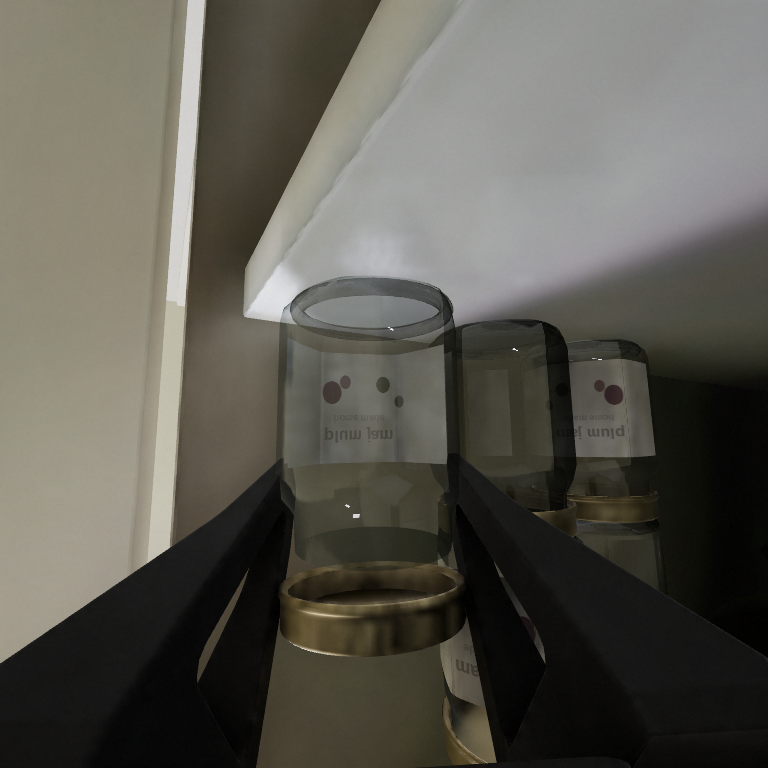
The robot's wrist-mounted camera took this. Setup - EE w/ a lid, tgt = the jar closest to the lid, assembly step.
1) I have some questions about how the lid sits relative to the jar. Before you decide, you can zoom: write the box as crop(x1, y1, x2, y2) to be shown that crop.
crop(230, 440, 510, 720)
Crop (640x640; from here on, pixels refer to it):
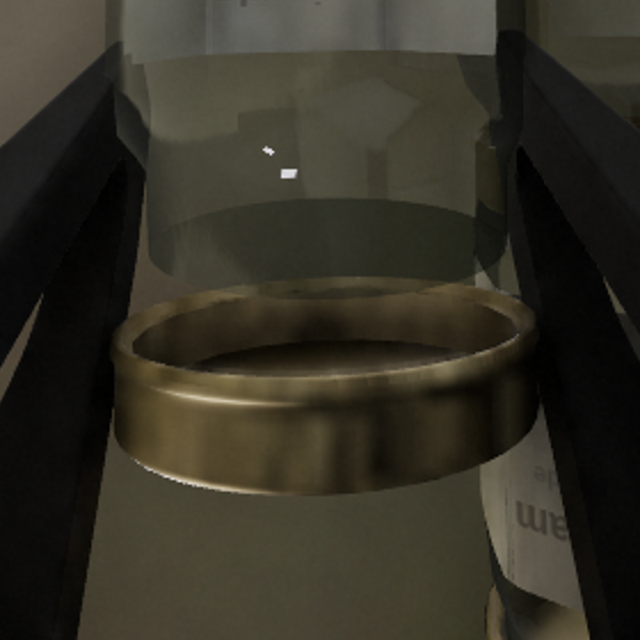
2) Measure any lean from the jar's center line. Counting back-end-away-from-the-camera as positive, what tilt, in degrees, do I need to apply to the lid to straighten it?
7 degrees
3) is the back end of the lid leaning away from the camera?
no
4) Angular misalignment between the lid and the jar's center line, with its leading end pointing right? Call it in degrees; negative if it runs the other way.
-1
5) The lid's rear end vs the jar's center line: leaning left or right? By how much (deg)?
right, 1 degree
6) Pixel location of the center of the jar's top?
[328, 239]
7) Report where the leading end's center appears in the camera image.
[326, 315]
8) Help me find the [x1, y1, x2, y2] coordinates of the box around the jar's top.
[148, 198, 506, 301]
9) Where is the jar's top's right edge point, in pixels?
[504, 236]
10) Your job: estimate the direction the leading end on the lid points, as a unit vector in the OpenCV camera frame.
[-0.03, -0.97, 0.26]
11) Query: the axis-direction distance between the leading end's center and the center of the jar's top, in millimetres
8.3 mm
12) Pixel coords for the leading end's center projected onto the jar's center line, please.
[328, 314]
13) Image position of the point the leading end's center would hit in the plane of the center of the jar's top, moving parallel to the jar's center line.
[325, 240]
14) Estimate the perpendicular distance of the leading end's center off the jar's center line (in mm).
0.6 mm
